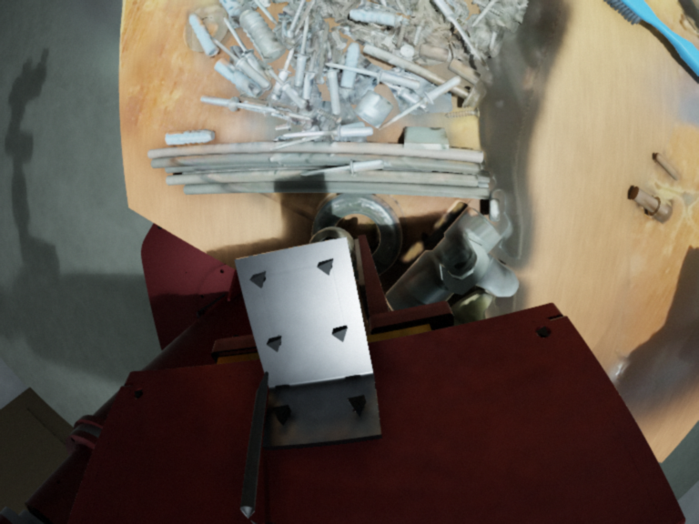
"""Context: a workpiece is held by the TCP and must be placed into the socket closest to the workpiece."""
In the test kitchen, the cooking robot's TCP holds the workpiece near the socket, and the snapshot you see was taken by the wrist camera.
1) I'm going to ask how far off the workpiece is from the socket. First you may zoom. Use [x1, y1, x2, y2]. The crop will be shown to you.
[270, 150, 410, 290]
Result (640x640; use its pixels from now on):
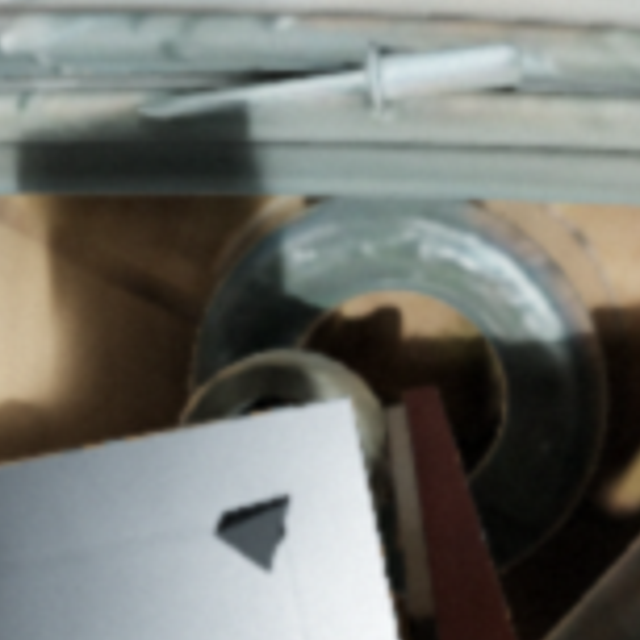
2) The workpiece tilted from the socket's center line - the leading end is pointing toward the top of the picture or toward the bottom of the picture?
down
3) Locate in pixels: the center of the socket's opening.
(392, 405)
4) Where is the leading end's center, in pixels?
(288, 454)
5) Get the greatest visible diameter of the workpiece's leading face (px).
212
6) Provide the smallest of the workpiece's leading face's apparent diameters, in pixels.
206
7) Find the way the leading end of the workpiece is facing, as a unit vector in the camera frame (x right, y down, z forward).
[0.14, -0.14, 0.98]
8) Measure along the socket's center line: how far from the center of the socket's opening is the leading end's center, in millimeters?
Can't tell exactly when looking along the axis: about 8 to 29 mm. A side view would help.
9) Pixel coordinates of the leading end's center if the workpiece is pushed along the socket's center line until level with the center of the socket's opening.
(320, 408)
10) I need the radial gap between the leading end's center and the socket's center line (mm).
8.8
